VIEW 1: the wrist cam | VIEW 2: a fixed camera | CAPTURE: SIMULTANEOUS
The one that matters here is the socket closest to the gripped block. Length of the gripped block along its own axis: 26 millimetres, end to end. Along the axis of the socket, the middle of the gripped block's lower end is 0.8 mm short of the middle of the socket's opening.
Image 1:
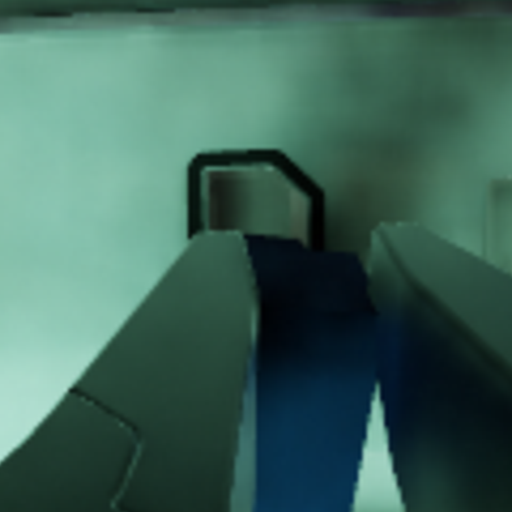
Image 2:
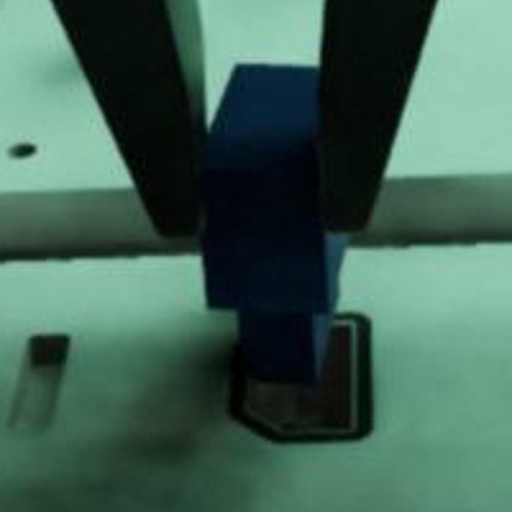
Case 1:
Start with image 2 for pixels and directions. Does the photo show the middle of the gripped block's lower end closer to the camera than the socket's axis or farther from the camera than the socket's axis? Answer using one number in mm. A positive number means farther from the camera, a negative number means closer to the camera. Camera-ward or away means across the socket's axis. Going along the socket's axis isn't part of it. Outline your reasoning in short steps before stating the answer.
Image 2: leading end at (290, 336), socket at (301, 375)
Image 1: leading end at (270, 311), socket at (257, 255)
Let g be the gap along the axis, d the offset away from image 2's camera, and s the offset to the right in image 2
s ≈ -0.8 mm
In image 2 it looks 4.1 mm out along the axis: 0.83 g + 0.56 d = 4.1
In image 1 it looks 6.1 mm out along the axis: 0.37 g + 0.91 d - 0.18 s = 6.1
Solving: g = 0.7 mm, d = 6.3 mm
Answer: 6.3
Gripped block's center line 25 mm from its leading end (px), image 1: (299, 415)
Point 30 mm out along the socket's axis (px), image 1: (293, 382)
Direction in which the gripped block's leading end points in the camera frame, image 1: [0.00, -0.23, 0.97]
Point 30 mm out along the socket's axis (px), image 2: (283, 111)
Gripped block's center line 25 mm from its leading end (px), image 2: (277, 125)
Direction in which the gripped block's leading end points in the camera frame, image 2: [0.04, 0.87, 0.50]
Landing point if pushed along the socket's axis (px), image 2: (291, 342)
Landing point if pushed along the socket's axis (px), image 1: (269, 308)
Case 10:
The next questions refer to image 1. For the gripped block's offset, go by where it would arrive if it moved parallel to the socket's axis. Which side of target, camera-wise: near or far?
Far.
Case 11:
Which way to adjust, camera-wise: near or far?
Near.
